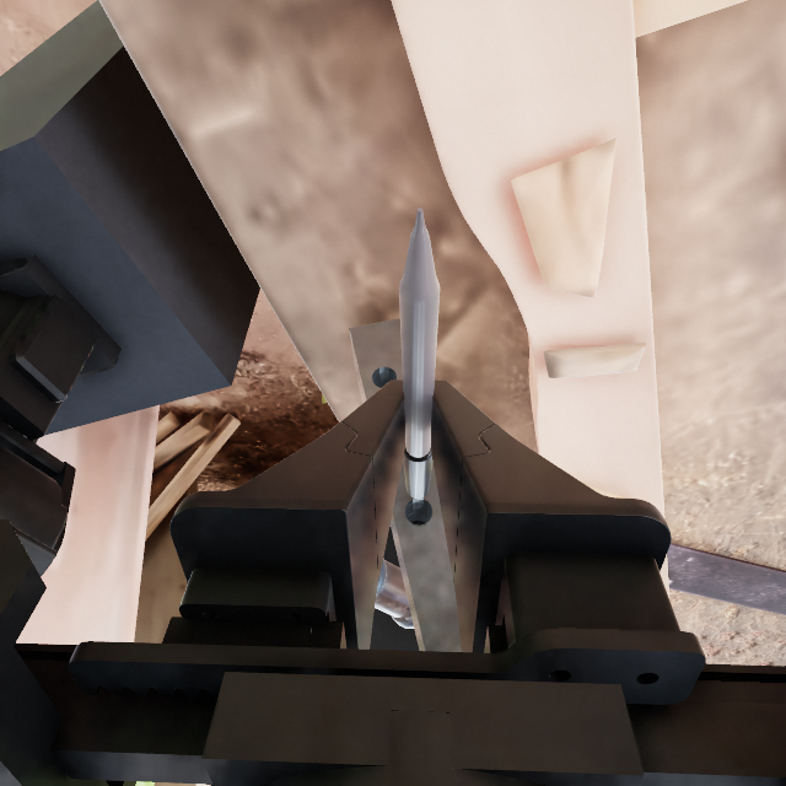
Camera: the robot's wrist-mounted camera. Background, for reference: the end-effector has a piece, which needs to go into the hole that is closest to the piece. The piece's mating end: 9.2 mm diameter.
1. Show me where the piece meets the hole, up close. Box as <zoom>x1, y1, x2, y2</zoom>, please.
<zoom>360, 440, 490, 570</zoom>
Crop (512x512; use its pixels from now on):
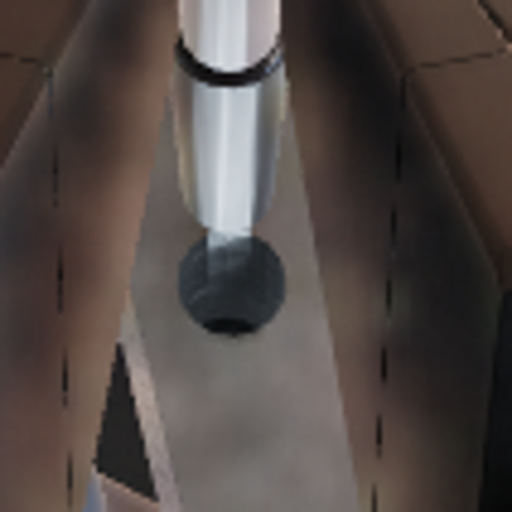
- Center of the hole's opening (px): [231, 282]
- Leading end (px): [228, 193]
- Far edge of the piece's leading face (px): [230, 150]
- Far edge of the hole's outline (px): [234, 229]
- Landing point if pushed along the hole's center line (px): [226, 224]
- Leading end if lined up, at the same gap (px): [233, 253]

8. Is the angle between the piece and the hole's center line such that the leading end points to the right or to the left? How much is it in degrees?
Right, 0.6°

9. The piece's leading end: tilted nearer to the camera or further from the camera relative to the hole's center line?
Further

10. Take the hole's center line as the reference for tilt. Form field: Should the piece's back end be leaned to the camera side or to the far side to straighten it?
The back end should be leaned 3.2° to the far side.

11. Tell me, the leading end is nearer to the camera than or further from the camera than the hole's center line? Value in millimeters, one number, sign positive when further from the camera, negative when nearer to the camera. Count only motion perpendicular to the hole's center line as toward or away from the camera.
5.7

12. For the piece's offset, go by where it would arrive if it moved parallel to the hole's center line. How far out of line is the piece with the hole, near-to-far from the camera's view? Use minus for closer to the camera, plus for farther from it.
+5.7 mm
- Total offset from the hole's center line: 5.8 mm
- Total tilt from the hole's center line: 3.2°
